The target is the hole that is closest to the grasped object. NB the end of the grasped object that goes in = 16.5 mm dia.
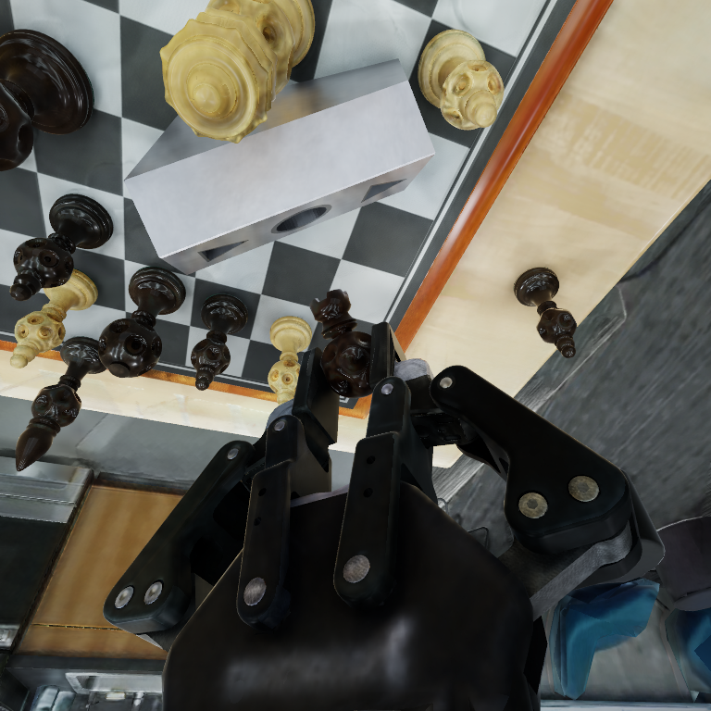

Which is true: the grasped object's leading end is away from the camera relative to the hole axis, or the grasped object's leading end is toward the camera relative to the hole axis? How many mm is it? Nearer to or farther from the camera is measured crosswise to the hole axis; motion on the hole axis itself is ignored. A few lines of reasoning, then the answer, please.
Leading end at (327, 297), hole at (301, 219)
Gap along the axis ≈ 33.1 mm
Pushed straight in, it lands at (295, 221)
Its miss has a component of 1.1 px toward the camera
Scale that way ≈ 0.56 px/mm
Offset = 1.1 / 0.56 = 2.0 mm
Answer: toward, 2.0 mm
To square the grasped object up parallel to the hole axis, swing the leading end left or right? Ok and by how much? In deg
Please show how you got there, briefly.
Leading end at (327, 297)
30 mm back along its center line: (354, 364)
If it were straight, that would be at (355, 363)
The difference has a component of 1.0 px left
At about 2.44 px/mm, that's 1.0 / 2.44 = 0.4 mm
Its back end leans asin(0.4 / 30) = 1° that way, so its leading end points right
Answer: left, 1 degree
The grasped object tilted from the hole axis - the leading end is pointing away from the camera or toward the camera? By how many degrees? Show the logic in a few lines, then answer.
If it were straight, the grasped object would be seen about 88° from end-on
It's seen about 73° from end-on
Its back end leans 88 - 73 = 15° toward the camera, so its leading end points away from the camera
Answer: away, 15 degrees
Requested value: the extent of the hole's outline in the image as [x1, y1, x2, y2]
[276, 207, 326, 231]
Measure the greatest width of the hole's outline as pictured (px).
54 px
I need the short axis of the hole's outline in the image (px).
12 px
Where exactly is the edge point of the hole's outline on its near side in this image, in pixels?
(299, 213)
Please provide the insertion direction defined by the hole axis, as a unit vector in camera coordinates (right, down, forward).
[-0.39, -0.92, -0.11]
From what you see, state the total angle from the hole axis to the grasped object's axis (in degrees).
15 degrees
